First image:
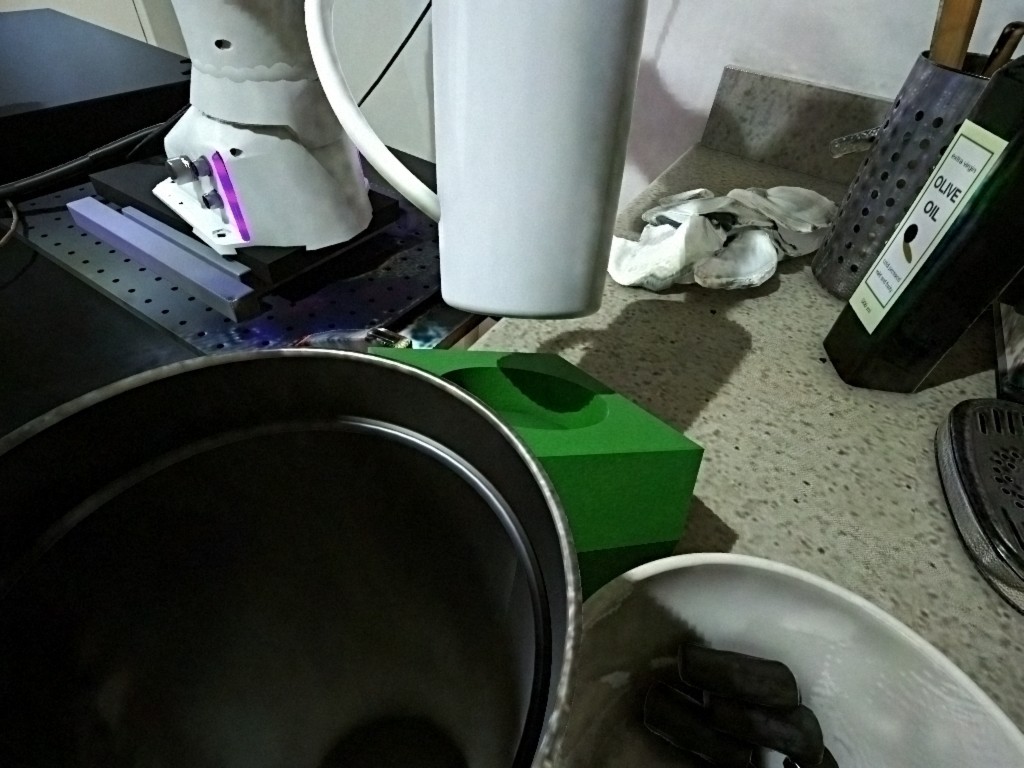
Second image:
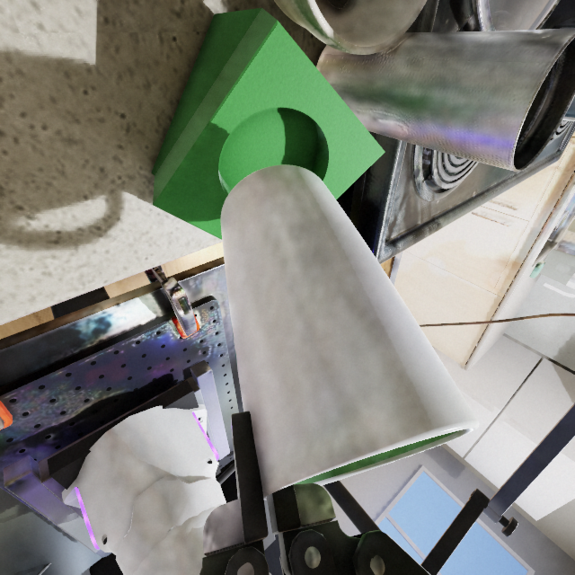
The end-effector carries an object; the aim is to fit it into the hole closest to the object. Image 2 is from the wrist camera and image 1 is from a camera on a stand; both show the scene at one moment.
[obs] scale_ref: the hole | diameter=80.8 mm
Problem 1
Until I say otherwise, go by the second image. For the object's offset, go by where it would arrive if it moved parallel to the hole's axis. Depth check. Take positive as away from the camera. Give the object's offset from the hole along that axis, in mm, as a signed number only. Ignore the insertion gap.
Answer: +6.8
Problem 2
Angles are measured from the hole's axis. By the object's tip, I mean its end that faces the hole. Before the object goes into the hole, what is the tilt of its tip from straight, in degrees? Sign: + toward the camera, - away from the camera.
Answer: +4.4°
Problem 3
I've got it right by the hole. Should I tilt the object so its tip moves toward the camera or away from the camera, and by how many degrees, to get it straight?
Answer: Tip away from the camera, 4.4°
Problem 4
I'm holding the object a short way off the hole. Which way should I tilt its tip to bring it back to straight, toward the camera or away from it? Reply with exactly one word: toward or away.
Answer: away
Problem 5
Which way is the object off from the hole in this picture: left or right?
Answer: left
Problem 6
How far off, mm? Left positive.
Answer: 11.5 mm
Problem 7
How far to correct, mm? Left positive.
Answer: -11.5 mm
